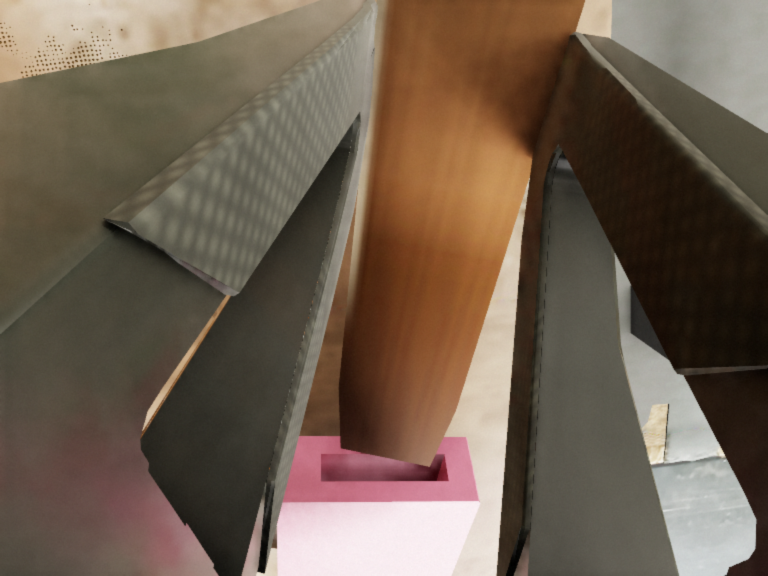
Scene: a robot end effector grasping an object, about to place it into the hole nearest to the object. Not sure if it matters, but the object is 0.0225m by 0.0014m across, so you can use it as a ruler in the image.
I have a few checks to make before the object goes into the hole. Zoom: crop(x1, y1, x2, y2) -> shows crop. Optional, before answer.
crop(140, 150, 550, 560)
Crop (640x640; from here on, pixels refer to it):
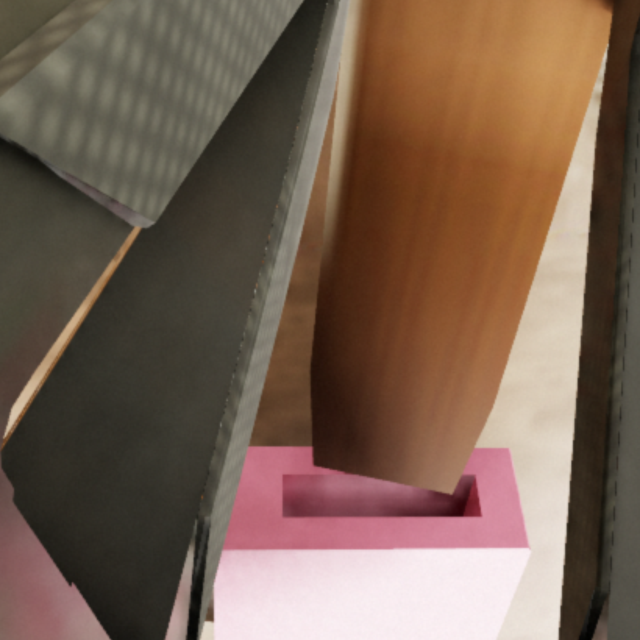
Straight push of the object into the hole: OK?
Not yet. Twist the object 13° counterclockwise, as seen from its tail end. Then push it straight in.
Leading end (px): (383, 475)
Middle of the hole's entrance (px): (381, 495)
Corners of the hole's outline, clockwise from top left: (282, 474), (475, 475), (482, 517), (282, 517)
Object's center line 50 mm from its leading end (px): (439, 200)
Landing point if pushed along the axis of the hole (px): (377, 505)
